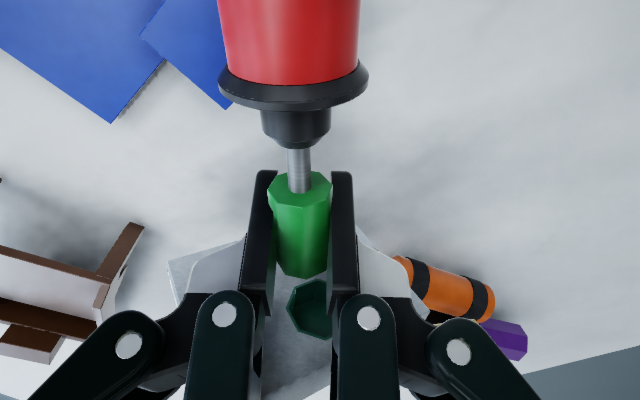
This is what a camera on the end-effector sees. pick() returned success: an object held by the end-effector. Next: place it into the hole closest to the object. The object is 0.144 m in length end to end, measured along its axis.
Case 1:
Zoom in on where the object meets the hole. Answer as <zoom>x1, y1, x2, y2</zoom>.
<zoom>150, 60, 490, 400</zoom>
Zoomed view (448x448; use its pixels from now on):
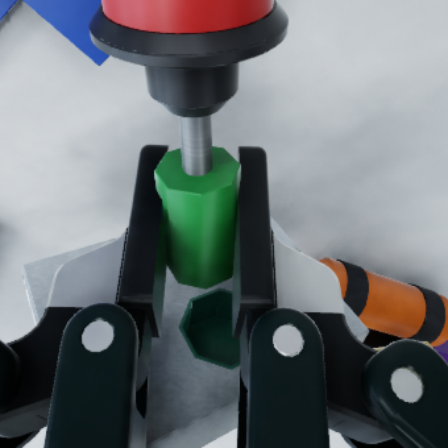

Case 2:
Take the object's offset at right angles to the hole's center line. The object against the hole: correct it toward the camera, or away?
toward the camera

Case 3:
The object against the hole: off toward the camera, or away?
away

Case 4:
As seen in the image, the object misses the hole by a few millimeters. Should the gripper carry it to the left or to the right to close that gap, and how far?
To the right, 8.3 mm

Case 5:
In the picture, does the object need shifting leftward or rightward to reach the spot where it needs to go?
It needs shifting rightward.
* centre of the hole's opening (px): (225, 325)
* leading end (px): (202, 261)
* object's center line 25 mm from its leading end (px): (198, 178)
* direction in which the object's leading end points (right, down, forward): [0.01, 0.78, 0.63]
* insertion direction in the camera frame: [-0.13, 0.77, 0.63]
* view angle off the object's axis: 41 degrees
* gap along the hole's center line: 17.3 mm
